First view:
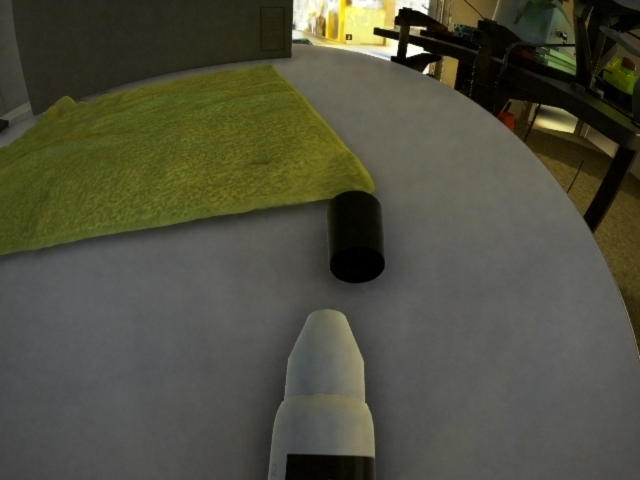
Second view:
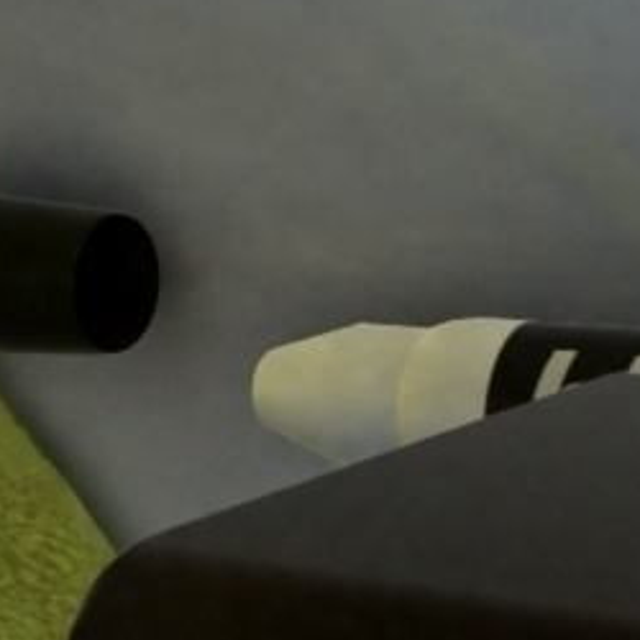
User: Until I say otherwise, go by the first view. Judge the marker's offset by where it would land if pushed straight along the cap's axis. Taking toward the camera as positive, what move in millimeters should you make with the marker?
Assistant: -6 mm

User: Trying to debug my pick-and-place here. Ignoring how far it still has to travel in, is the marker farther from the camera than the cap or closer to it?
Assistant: Closer

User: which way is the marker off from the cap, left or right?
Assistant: left

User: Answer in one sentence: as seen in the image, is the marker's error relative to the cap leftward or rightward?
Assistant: Its error is leftward.

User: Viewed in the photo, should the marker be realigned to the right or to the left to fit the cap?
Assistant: Right
